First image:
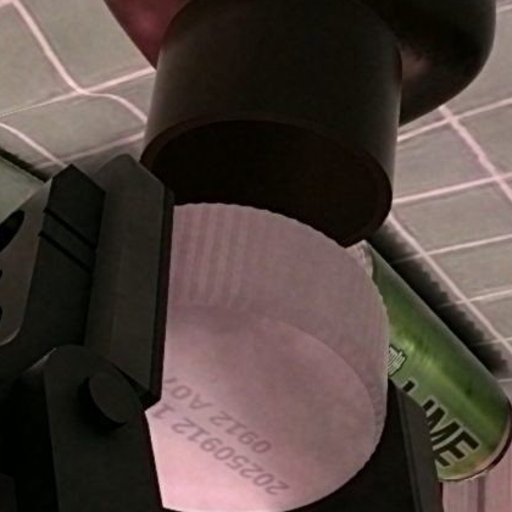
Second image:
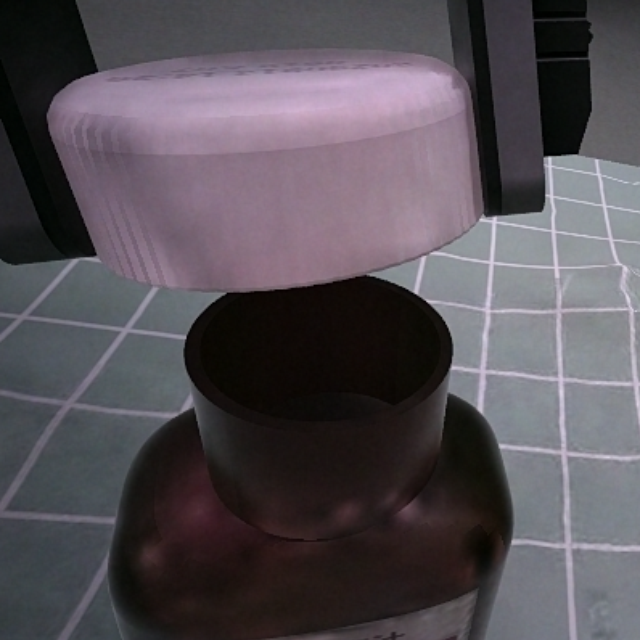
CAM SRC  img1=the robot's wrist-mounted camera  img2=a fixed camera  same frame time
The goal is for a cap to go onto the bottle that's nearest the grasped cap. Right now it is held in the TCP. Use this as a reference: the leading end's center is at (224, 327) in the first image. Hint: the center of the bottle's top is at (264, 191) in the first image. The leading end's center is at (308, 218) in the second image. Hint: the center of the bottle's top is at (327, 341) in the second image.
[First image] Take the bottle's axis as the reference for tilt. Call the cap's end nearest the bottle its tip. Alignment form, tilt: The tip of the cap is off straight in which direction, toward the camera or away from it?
The tip is off straight by 17° away from the camera.
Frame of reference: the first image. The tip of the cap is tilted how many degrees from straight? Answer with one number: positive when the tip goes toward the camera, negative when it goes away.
-17°
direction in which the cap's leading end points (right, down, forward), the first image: [0.09, -0.73, 0.68]
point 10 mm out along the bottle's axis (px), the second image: (326, 283)
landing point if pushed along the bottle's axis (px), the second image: (313, 350)
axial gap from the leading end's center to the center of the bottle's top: 21.0 mm
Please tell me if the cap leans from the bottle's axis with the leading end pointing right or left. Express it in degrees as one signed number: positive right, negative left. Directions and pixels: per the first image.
0
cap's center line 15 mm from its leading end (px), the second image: (276, 84)
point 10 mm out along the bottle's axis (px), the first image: (255, 255)
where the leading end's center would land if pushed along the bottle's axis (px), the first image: (245, 190)
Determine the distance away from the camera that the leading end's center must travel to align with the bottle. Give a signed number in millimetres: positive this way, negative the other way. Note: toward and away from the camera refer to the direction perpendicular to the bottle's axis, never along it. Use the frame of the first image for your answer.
-0.3
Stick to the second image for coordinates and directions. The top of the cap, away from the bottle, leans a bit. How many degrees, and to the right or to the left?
10° to the left
